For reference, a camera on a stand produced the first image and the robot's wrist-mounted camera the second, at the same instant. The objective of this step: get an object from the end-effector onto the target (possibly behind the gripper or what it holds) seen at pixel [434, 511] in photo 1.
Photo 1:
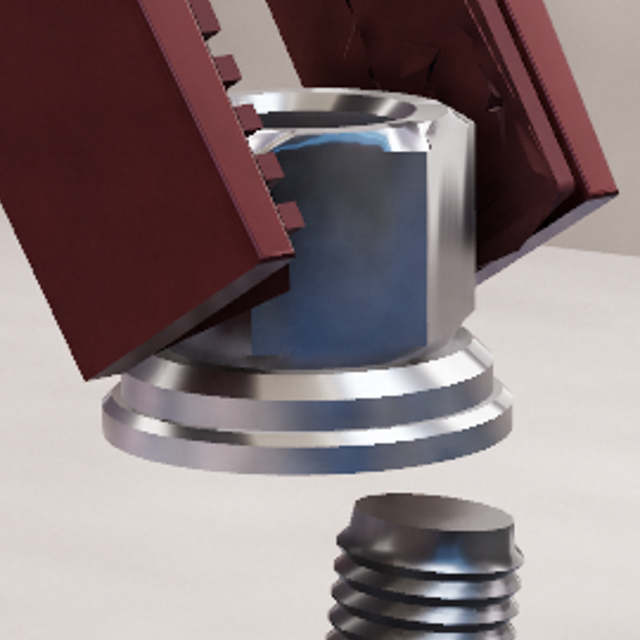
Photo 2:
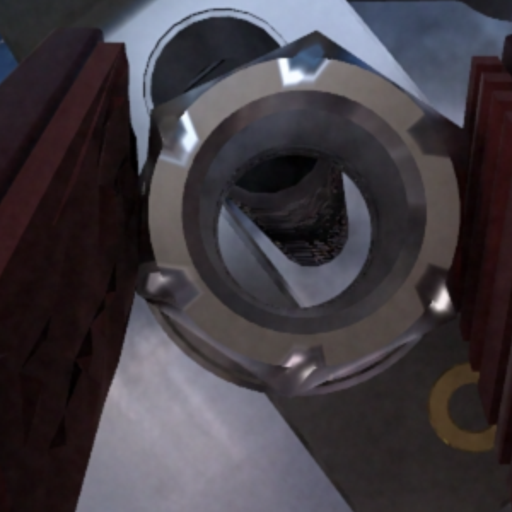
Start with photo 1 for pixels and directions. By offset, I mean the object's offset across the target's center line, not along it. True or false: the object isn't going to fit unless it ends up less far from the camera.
True

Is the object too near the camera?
No

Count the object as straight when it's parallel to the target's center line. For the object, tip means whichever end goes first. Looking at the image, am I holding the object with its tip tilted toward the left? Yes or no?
No

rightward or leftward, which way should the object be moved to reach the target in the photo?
rightward

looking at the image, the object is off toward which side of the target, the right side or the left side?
the left side

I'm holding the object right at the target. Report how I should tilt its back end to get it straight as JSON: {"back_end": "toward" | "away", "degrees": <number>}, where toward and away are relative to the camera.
{"back_end": "away", "degrees": 2}

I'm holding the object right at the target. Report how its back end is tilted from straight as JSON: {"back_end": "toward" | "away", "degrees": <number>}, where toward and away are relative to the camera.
{"back_end": "toward", "degrees": 2}

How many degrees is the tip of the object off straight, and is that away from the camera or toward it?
2°, away from the camera
